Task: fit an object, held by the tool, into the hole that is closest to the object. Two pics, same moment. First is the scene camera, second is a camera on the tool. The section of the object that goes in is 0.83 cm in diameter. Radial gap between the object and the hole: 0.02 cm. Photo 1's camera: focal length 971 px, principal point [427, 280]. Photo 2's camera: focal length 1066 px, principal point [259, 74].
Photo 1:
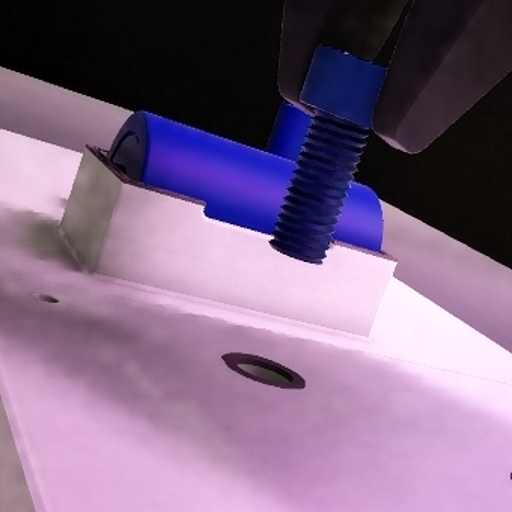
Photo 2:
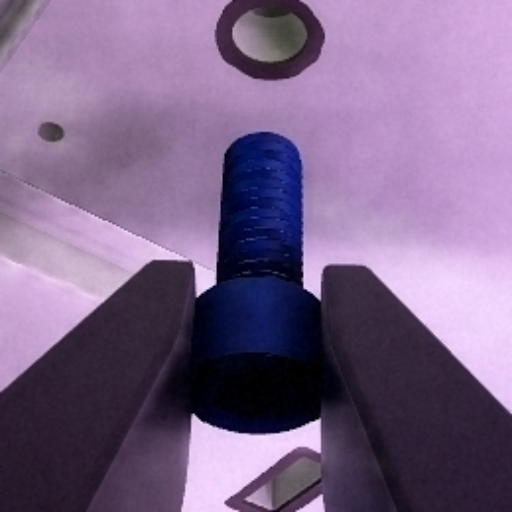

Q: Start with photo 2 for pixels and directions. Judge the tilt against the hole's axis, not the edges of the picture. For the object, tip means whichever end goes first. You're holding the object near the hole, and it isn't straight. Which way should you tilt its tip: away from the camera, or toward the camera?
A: away
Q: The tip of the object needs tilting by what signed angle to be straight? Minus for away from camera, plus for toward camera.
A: -2°
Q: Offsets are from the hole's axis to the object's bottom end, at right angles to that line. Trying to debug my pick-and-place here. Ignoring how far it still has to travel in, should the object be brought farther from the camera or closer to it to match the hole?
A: Closer
